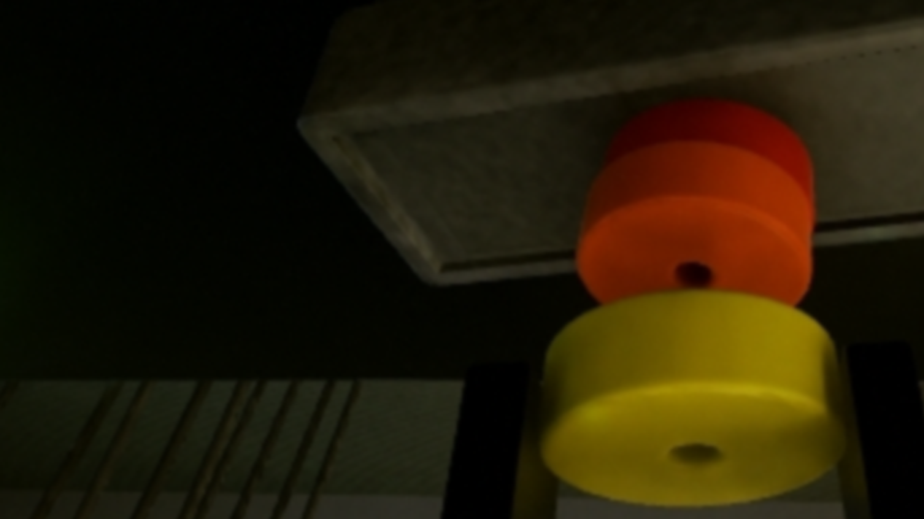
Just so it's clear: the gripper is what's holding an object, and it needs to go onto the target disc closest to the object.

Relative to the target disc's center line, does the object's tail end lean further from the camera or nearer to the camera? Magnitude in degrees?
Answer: 2 degrees further
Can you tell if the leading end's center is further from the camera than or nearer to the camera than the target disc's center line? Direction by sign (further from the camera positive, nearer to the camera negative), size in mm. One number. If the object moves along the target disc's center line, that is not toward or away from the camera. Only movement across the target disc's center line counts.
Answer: -11.1
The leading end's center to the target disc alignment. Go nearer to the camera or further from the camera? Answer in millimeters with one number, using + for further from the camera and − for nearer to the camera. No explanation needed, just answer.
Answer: +11.1
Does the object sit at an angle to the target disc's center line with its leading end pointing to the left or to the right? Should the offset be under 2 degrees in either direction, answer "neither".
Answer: Left
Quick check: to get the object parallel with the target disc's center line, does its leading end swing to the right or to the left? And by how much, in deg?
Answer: 5 degrees right
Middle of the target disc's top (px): [693, 277]
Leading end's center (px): [690, 361]
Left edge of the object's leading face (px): [546, 362]
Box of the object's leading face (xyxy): [546, 283, 834, 420]
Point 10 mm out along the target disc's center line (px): [689, 338]
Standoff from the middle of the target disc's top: 19.8 mm
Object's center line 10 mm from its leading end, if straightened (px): [685, 441]
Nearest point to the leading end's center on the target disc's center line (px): [685, 404]
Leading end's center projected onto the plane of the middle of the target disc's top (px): [698, 229]
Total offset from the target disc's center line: 11.1 mm
